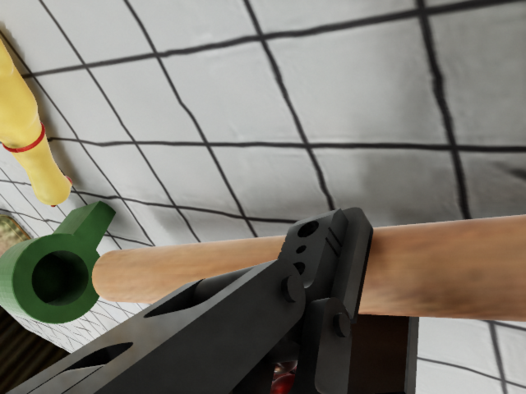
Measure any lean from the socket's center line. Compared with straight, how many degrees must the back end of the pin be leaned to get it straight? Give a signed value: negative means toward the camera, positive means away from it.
-7°
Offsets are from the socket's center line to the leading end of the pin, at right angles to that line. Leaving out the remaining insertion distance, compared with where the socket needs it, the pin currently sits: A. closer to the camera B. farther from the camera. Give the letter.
B
